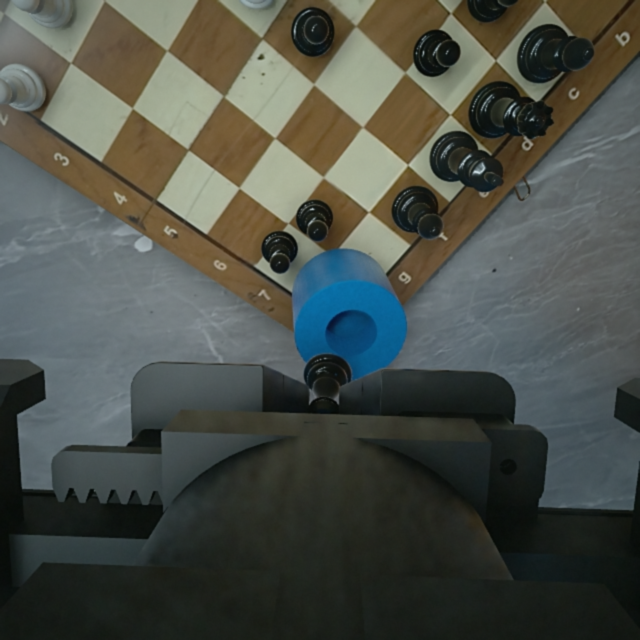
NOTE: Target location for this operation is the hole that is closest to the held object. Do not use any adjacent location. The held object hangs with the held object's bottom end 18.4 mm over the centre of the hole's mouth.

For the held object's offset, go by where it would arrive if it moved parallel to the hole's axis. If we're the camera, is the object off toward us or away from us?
away from us
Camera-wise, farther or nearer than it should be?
Farther
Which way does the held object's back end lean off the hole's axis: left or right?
Left
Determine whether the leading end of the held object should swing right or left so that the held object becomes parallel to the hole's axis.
Left
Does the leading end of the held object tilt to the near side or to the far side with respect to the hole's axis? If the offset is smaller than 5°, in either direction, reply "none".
none
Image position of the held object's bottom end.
(327, 372)
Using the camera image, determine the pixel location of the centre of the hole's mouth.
(351, 333)
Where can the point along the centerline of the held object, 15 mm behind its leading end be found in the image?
(325, 396)
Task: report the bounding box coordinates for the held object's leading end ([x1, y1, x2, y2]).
[303, 351, 352, 391]
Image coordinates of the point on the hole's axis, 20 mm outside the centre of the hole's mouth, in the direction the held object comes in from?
(358, 358)
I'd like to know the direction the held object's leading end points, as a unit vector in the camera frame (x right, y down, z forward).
[0.07, -0.49, 0.87]
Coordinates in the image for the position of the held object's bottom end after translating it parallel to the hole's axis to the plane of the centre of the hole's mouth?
(324, 348)
